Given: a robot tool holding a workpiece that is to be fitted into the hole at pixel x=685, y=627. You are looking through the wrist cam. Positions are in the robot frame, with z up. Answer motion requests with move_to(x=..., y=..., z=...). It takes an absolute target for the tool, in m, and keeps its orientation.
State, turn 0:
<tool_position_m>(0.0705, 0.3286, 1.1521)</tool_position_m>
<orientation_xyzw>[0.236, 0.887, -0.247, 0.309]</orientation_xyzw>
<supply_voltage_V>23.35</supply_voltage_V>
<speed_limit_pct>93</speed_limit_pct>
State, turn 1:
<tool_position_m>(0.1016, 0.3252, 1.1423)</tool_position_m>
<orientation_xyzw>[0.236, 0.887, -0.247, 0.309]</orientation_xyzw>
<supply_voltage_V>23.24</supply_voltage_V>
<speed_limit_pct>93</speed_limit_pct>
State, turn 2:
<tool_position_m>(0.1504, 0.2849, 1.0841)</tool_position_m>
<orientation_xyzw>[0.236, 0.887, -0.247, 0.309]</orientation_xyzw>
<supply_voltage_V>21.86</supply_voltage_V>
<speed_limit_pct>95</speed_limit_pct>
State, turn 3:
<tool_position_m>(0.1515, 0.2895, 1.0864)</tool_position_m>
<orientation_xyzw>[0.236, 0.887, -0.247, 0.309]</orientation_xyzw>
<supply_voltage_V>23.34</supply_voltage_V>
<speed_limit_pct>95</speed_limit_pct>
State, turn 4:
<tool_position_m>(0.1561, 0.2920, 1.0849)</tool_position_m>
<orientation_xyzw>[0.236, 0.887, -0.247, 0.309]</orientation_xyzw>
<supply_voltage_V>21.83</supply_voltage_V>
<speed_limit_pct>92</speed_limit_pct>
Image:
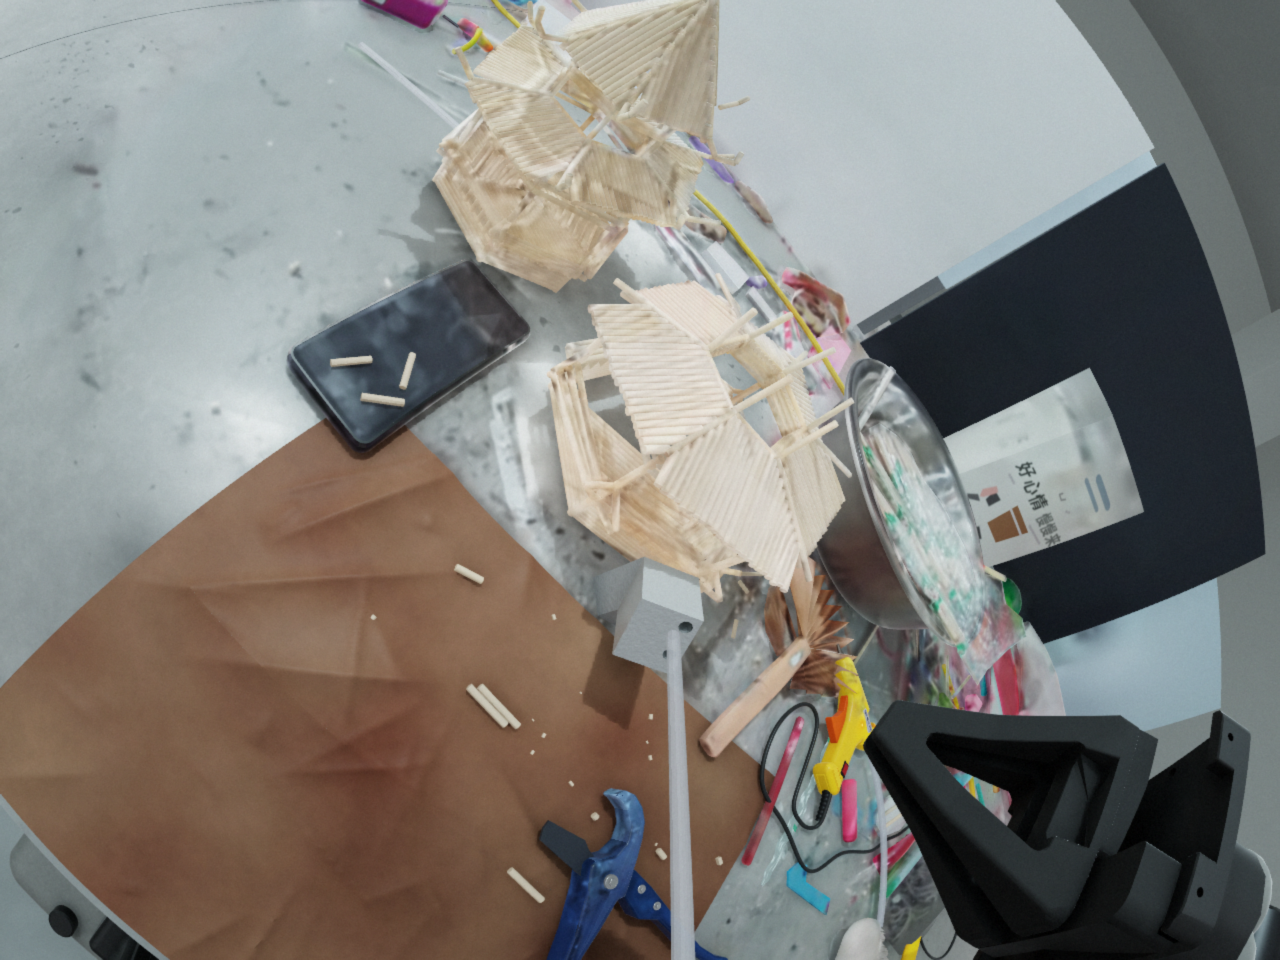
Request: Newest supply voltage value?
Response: 21.83 V

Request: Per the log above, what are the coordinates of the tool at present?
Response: (0.1561, 0.2920, 1.0849)

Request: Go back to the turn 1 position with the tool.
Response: move_to(x=0.1016, y=0.3252, z=1.1423)
